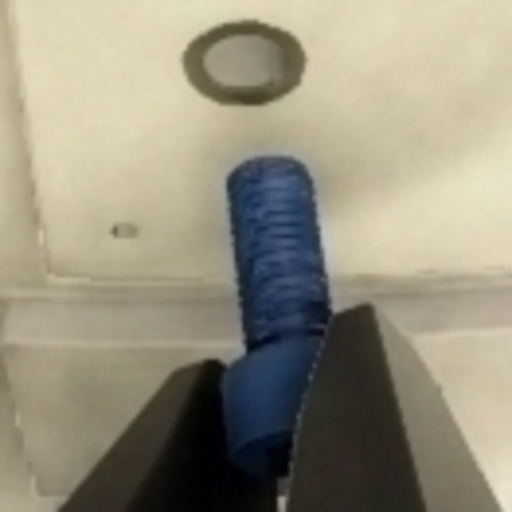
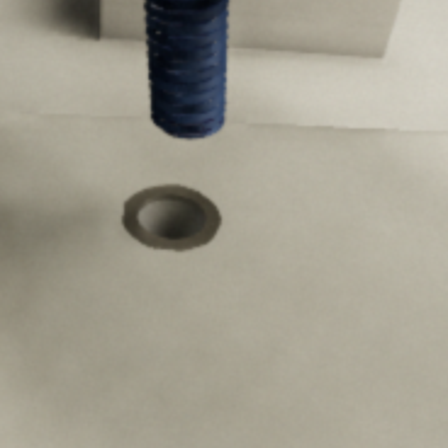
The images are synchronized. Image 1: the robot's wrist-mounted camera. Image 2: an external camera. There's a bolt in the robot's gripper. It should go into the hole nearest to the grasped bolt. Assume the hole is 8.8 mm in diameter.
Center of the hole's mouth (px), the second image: (172, 215)
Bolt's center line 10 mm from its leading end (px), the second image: (187, 38)
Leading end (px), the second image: (188, 118)
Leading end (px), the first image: (268, 179)
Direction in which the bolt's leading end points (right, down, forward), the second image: [-0.05, 0.73, 0.68]
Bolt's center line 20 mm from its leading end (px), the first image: (293, 367)
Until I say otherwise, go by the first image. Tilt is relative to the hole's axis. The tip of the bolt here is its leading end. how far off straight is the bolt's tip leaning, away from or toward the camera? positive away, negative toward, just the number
-7.4°
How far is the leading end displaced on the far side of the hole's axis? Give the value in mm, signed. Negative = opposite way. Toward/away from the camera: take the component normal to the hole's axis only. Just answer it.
-0.1
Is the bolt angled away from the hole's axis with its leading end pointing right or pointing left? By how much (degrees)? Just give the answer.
Left, 3.0°
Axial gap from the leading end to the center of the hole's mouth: 15.8 mm
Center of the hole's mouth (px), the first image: (245, 64)
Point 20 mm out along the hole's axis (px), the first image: (253, 214)
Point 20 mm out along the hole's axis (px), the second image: (188, 78)
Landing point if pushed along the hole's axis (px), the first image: (260, 63)
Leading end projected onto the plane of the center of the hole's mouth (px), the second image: (175, 224)
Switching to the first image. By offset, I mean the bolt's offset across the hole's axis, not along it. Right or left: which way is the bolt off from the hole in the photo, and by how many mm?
Right, 1.6 mm
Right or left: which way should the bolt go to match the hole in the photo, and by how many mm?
Left, 1.6 mm
